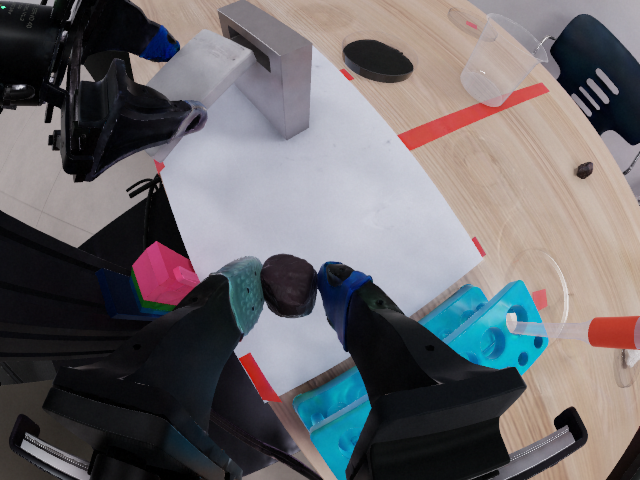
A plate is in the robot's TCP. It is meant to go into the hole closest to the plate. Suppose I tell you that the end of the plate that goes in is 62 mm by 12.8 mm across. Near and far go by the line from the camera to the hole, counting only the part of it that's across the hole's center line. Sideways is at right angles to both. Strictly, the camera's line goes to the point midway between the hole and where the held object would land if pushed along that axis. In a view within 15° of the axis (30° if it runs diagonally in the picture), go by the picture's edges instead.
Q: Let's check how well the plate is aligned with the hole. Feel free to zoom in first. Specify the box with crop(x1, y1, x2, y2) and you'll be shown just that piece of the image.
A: crop(120, 0, 310, 190)
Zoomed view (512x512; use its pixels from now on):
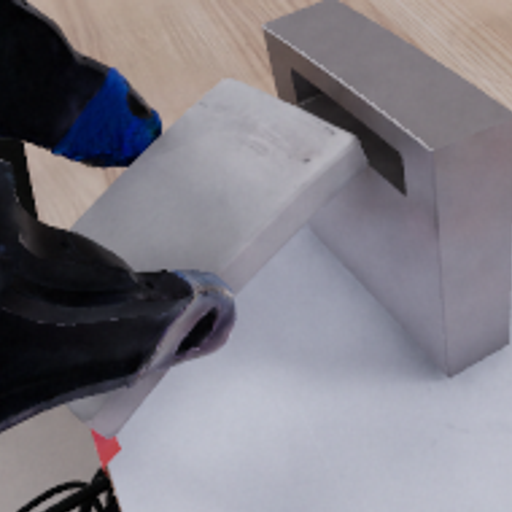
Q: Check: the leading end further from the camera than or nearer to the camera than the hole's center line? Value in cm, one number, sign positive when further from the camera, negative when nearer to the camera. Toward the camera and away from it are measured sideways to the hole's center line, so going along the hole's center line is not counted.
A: 1.04
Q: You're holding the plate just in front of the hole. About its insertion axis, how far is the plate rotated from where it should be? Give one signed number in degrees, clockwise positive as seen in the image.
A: +3°
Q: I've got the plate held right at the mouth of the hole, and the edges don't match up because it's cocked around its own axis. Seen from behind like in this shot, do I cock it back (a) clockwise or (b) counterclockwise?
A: b
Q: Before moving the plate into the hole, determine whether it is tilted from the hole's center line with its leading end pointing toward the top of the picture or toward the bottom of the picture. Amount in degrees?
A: Up, 17°
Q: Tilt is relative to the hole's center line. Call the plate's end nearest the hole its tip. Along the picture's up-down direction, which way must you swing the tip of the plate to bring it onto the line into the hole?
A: Downward
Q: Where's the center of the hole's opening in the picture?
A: [343, 126]
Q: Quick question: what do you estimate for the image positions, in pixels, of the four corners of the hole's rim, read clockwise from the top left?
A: [289, 66], [402, 154], [406, 198], [297, 104]
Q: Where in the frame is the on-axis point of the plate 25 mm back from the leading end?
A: [232, 171]
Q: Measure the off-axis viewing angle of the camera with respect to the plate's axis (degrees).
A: 72°
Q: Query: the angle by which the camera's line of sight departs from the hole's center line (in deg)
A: 70°
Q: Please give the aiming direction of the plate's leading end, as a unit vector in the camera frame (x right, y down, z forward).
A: [0.64, -0.76, 0.03]
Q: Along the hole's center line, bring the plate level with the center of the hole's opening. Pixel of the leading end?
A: [320, 103]
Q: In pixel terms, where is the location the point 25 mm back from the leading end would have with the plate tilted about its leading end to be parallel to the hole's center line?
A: [218, 152]
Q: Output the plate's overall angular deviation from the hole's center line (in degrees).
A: 17°
